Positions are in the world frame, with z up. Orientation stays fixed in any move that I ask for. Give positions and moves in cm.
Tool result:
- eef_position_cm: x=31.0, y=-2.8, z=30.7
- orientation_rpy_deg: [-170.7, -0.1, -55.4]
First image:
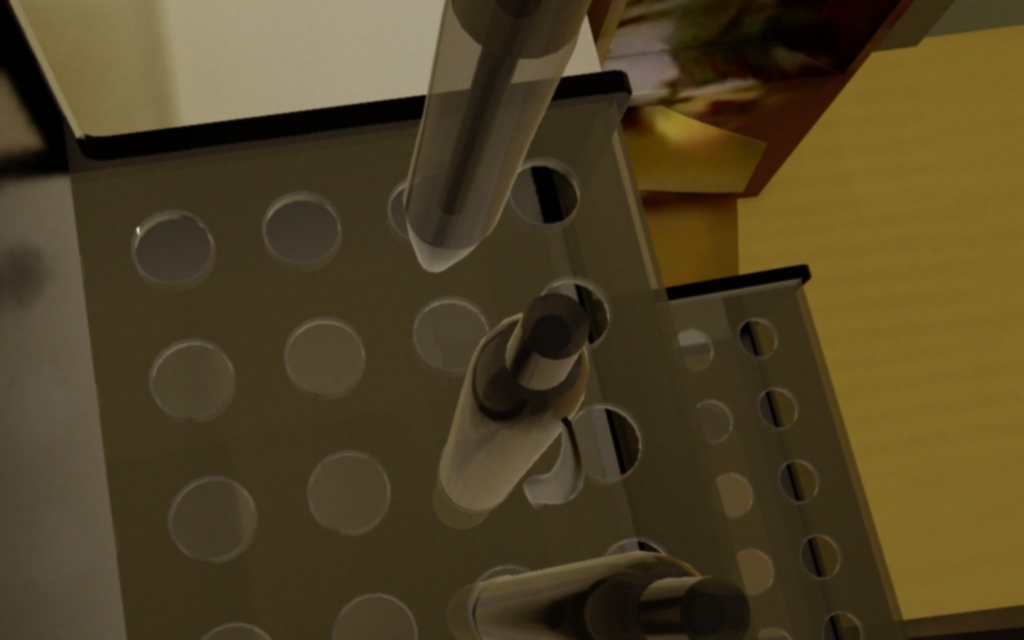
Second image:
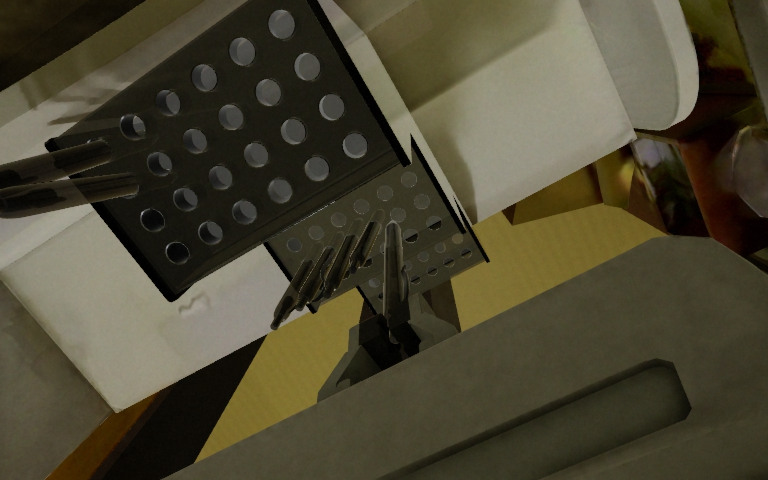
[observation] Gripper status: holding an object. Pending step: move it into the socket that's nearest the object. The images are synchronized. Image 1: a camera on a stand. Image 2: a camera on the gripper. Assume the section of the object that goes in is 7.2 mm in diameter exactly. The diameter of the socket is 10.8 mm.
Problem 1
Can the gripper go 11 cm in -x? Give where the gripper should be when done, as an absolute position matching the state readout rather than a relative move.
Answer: x=20.0, y=-2.8, z=30.7
